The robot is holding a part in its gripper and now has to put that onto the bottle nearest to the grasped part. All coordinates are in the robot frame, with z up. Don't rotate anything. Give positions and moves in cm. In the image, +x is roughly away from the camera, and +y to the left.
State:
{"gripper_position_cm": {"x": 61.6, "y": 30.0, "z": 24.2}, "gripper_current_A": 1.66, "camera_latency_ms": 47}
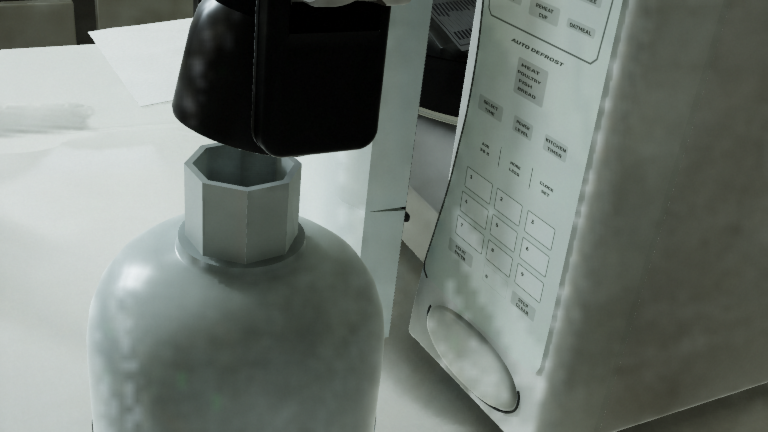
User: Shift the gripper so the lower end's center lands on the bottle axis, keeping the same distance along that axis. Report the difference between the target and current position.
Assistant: {"x": 0.3, "y": 0.0, "z": 0.0}
